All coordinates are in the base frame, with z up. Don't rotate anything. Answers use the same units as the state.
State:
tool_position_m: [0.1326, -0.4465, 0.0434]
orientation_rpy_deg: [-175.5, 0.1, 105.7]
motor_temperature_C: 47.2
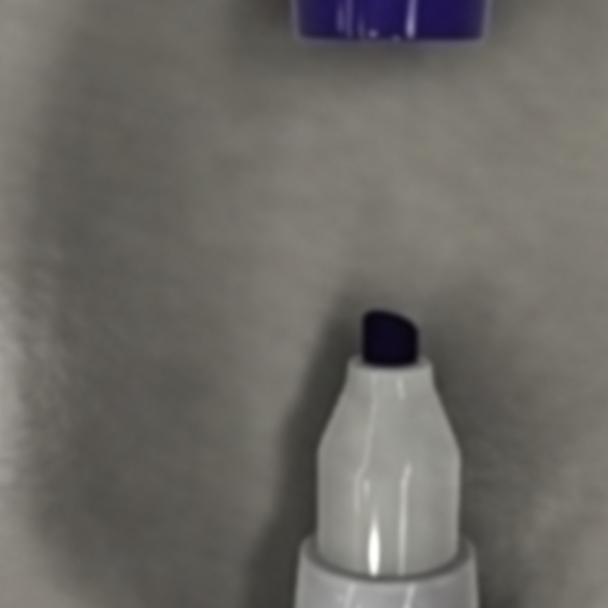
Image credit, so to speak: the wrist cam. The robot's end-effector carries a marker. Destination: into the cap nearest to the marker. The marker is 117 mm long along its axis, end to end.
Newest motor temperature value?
47.2 C
